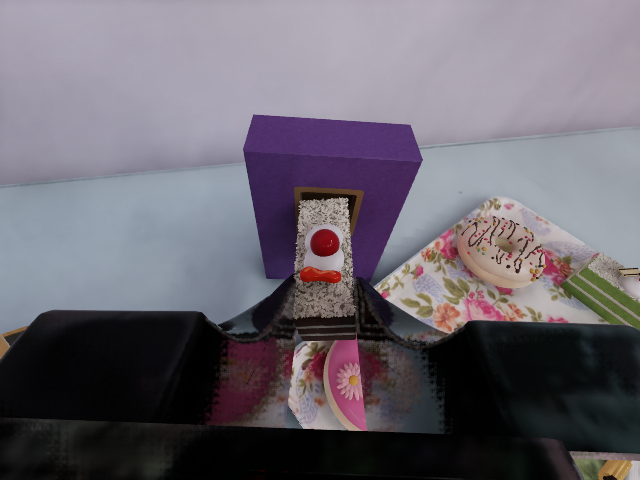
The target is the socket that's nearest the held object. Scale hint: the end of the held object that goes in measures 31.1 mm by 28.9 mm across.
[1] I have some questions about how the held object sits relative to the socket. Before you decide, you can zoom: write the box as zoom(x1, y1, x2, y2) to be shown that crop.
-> zoom(190, 120, 440, 370)
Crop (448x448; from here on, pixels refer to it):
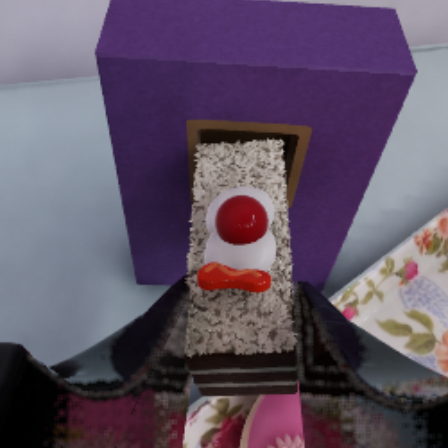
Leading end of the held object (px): (243, 171)
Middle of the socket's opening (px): (244, 168)
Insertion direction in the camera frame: [0.01, -0.79, 0.61]
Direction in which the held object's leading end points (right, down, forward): [0.01, -0.78, 0.62]
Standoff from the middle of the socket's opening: 1.4 mm
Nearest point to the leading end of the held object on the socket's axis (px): (244, 171)
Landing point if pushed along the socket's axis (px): (243, 168)
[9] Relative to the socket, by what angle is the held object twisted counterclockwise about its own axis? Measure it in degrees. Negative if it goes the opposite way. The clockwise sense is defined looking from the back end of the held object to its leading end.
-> 10
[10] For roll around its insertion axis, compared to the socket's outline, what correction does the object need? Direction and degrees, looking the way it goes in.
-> Clockwise 10°
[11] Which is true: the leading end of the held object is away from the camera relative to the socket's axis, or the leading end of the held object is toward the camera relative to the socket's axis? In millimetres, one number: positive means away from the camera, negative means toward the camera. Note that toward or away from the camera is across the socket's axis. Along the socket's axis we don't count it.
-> 0.1
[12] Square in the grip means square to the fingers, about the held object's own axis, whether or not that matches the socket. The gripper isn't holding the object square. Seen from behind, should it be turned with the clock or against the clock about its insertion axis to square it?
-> It should be turned with the clock.
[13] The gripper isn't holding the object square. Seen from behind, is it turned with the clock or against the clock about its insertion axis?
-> It's turned against the clock.
